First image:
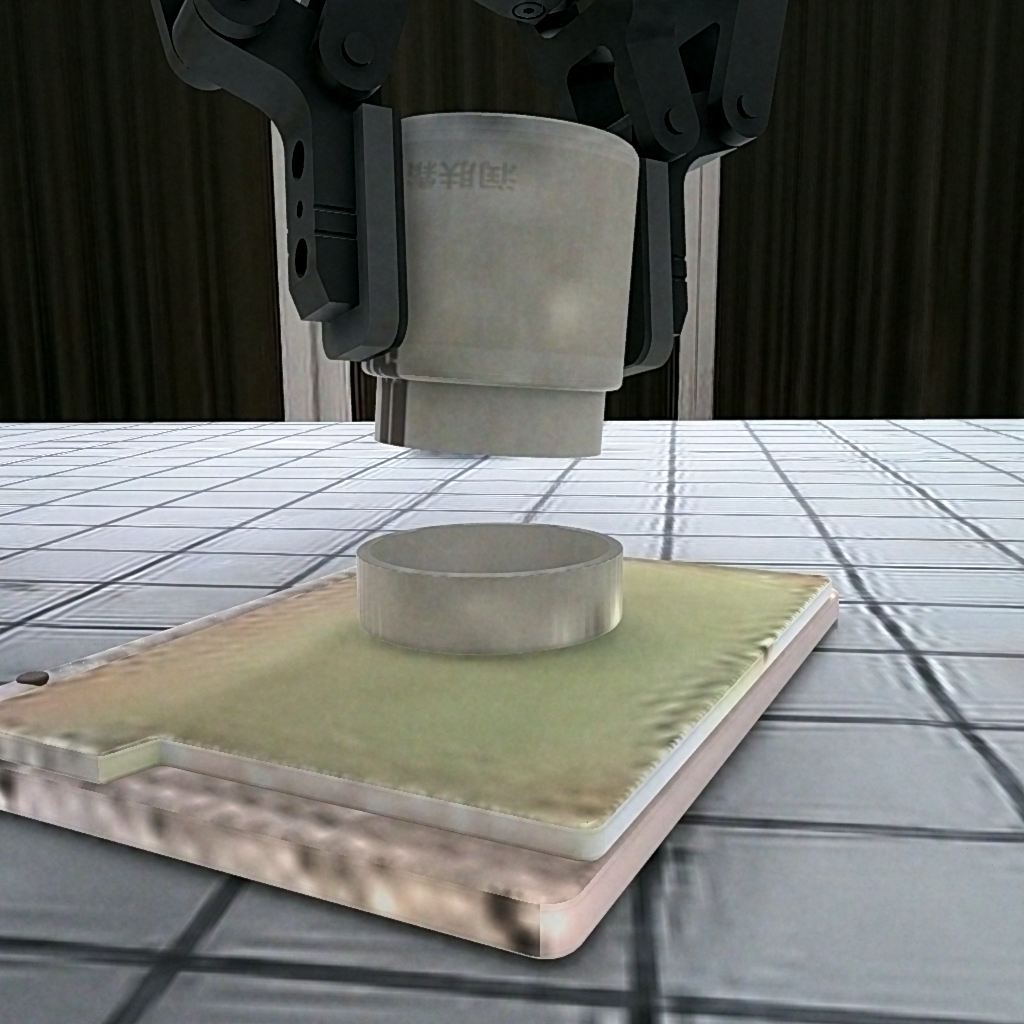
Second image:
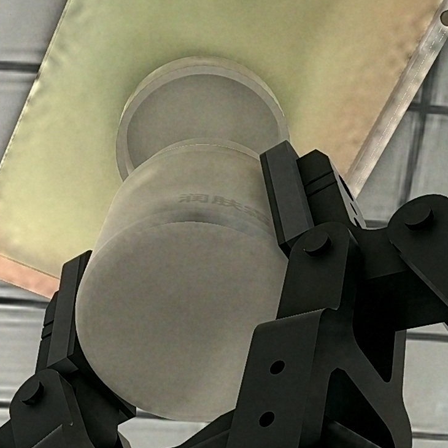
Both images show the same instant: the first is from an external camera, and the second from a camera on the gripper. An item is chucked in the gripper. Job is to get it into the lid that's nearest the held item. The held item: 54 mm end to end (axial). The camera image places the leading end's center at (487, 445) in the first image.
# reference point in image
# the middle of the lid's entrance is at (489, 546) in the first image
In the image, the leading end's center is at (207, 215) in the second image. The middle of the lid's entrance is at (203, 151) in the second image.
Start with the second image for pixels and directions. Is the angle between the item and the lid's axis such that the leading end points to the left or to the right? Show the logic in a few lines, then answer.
Leading end at (207, 215)
50 mm back along its center line: (194, 318)
If it were straight, that would be at (213, 311)
The difference has a component of 19.4 px to the left
At about 5.01 px/mm, that's 19.4 / 5.01 = 3.9 mm
Its tail end leans asin(3.9 / 50) = 4° that way, so its leading end points to the right
So: right
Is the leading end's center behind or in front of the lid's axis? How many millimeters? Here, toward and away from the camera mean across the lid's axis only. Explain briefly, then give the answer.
The second image: leading end at (207, 215), lid at (203, 151)
The first image: leading end at (487, 445), lid at (489, 546)
Let g be the gap along the axis, d the offset away from the second image's camera, and s the offset to the right in the second image
s ≈ 0.2 mm
In the second image it looks 16.1 mm out along the axis: 0.31 g + 0.95 d = 16.1
In the first image it looks 18.5 mm out along the axis: 0.98 g + 0.2 d = 18.5
Solving: g = 16.5 mm, d = 11.6 mm
So: behind, 11.6 mm
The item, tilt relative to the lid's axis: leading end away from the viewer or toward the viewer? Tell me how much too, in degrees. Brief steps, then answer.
Leading end at (207, 215)
50 mm back along its center line: (194, 318)
If it were straight, that would be at (213, 311)
The difference has a component of 6.8 px away from the viewer
At about 4.42 px/mm, that's 6.8 / 4.42 = 1.5 mm
Its tail end leans asin(1.5 / 50) = 2° that way, so its leading end points toward the viewer
So: toward, 2°
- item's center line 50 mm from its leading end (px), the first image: (505, 165)
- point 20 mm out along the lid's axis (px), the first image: (488, 433)
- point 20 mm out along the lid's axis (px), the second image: (204, 177)
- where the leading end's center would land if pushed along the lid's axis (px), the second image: (206, 191)
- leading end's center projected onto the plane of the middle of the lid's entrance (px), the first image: (489, 533)
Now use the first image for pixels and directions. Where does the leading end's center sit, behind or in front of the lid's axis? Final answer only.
behind
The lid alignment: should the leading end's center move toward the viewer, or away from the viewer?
toward
